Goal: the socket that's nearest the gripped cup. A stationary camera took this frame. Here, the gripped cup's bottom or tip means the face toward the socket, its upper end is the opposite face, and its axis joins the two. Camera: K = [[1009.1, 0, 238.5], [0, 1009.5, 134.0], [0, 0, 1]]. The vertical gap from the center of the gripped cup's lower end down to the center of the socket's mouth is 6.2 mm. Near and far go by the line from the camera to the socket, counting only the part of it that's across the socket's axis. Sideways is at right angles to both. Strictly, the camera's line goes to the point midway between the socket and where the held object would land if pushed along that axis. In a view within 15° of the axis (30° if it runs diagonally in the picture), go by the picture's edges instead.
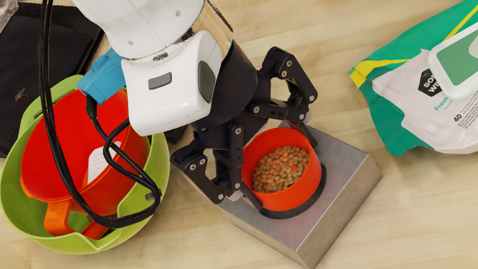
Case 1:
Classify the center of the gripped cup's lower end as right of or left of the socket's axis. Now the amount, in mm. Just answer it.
right, 1 mm
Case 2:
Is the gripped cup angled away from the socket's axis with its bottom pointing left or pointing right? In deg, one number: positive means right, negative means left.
-2
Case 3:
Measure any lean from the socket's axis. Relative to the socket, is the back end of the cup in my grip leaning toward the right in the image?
Yes
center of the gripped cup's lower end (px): (285, 178)
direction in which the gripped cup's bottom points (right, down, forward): [0.36, 0.53, 0.76]
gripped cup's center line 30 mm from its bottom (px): (275, 162)
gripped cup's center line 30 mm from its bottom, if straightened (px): (273, 161)
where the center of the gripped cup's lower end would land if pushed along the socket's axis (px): (288, 181)
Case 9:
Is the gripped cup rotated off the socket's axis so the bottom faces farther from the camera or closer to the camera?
farther
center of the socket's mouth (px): (288, 183)
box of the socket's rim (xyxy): [250, 148, 326, 219]
